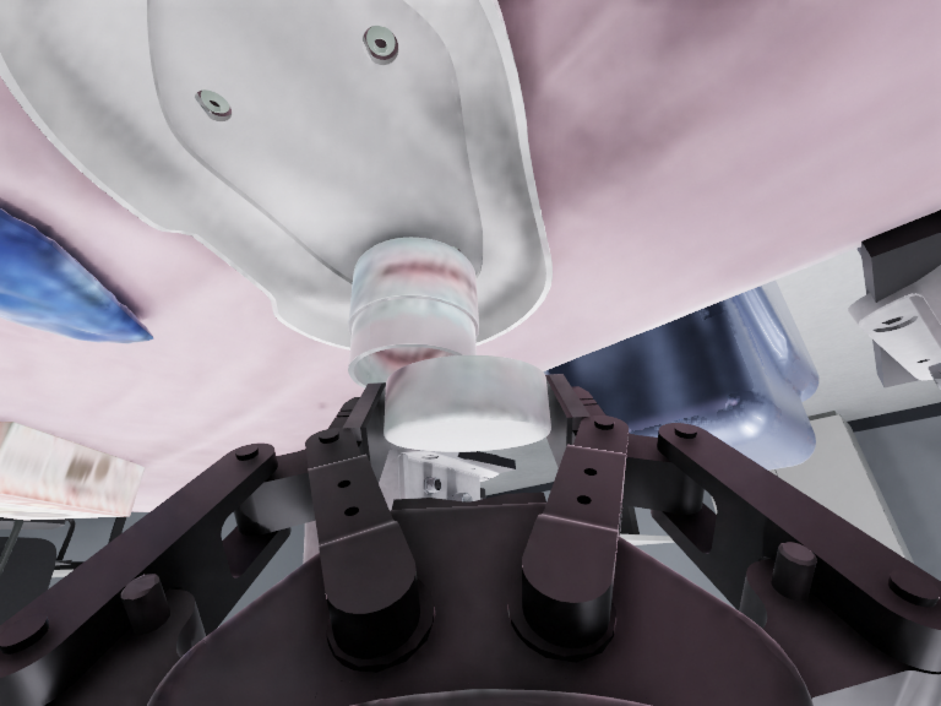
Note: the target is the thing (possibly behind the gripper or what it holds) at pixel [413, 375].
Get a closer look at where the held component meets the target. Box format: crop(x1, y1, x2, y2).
crop(240, 150, 680, 590)
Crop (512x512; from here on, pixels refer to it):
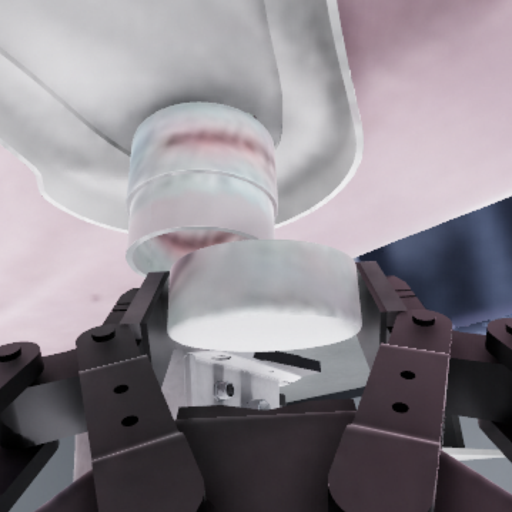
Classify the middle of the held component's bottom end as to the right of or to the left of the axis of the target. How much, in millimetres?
18.5 mm right
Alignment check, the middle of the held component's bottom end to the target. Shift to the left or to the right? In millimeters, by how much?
18.5 mm left
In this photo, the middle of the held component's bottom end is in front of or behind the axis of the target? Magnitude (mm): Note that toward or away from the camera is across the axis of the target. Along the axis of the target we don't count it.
1.3 mm in front
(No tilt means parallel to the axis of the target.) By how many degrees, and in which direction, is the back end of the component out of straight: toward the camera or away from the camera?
5°, away from the camera
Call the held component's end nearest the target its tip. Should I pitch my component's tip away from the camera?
Yes.
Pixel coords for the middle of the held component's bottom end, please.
(263, 273)
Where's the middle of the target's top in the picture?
(202, 262)
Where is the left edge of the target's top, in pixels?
(125, 263)
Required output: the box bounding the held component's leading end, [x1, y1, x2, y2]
[169, 238, 355, 297]
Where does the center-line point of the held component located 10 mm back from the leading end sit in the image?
(264, 305)
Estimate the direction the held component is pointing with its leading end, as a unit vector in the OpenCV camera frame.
[-0.03, -0.92, 0.38]
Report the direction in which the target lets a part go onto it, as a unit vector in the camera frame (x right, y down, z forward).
[-0.04, -0.89, 0.46]
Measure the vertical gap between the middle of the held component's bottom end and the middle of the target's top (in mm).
4.4
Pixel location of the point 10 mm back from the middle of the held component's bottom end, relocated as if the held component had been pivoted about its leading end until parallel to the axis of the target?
(264, 304)
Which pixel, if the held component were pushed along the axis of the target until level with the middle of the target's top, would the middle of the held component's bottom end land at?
(262, 259)
